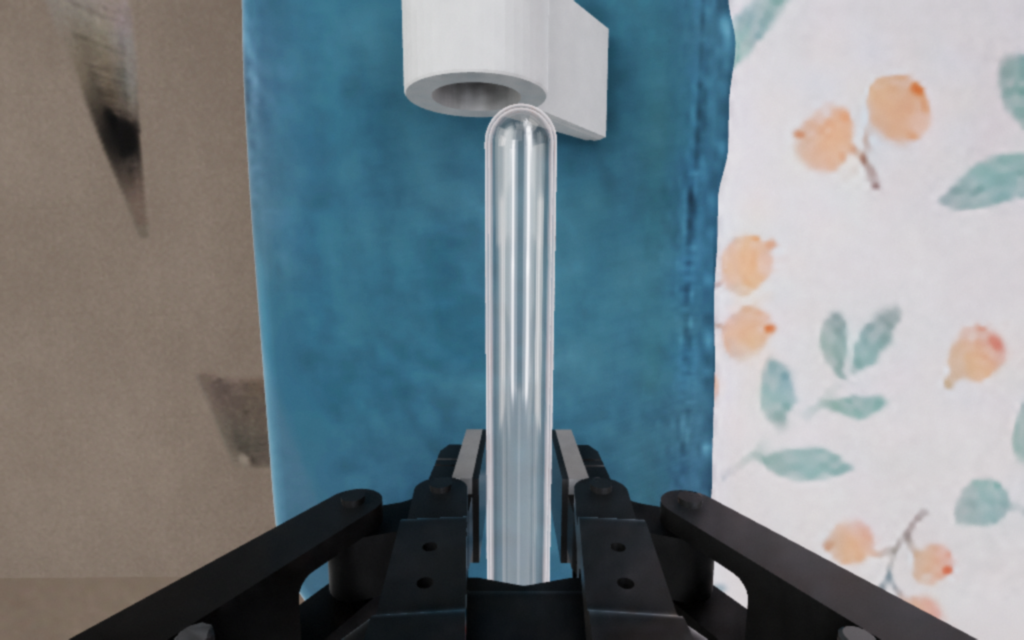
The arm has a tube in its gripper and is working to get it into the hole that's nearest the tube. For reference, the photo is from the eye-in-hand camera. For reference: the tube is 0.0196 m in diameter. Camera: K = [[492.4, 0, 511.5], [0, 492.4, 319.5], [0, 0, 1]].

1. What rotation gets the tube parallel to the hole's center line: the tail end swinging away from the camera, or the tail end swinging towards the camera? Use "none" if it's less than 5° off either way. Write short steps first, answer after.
If it were straight, the tube would be seen about 74° from end-on
It's seen about 75° from end-on
Its tail end leans 75 - 74 = 1° away from the camera, so its leading end points towards the camera
Answer: none
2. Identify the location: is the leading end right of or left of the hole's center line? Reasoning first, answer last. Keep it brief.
Leading end at (521, 105), hole at (476, 97)
Gap along the axis ≈ 2.4 mm
Pushed straight in, it lands at (521, 95)
Its miss has a component of 44.5 px right
Scale that way ≈ 3.7 px/mm
Offset = 44.5 / 3.7 = 12.0 mm
Answer: Right
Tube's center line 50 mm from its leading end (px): (519, 290)
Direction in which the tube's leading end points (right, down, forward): [0.00, -0.99, -0.16]
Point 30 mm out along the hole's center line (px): (477, 210)
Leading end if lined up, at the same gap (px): (476, 107)
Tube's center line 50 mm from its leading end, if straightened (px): (520, 290)
